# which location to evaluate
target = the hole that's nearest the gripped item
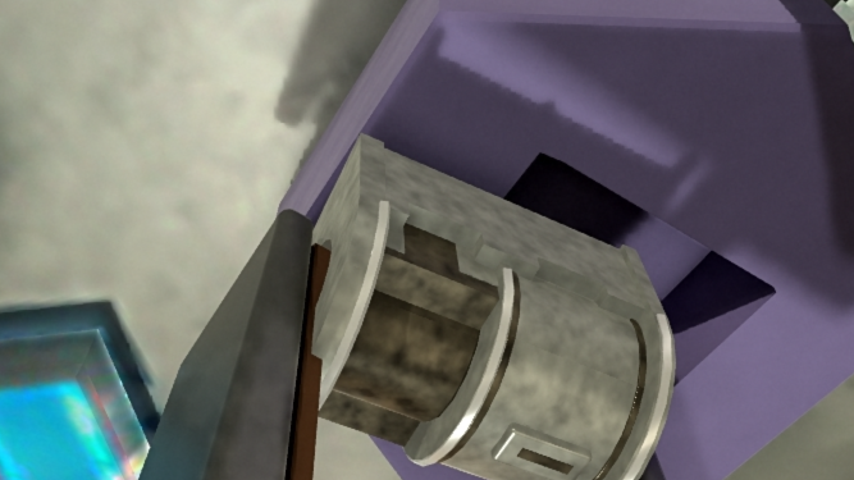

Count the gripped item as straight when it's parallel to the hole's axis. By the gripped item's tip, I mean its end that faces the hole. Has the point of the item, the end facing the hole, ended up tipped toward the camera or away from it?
Away from it

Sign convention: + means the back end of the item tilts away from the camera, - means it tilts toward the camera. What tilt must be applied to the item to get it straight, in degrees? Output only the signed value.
+2

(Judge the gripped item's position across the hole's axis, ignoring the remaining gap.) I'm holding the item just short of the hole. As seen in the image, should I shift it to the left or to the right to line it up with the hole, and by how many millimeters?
To the right, 17.3 mm

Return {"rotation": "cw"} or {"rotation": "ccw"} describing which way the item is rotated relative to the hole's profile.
{"rotation": "ccw"}

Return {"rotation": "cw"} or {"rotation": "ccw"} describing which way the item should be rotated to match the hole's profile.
{"rotation": "cw"}

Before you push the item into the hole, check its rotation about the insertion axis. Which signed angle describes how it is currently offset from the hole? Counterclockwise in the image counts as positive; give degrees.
+6°

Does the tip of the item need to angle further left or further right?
Further right

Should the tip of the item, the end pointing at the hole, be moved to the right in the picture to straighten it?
Yes

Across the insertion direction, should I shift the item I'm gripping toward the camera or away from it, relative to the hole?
I should shift it away from the camera.

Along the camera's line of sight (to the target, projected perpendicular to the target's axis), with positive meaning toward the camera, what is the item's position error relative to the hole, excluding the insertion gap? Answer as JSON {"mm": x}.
{"mm": 9.5}

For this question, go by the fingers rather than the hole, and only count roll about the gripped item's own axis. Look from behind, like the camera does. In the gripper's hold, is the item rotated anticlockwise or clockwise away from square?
It's rotated anticlockwise by 7 degrees.
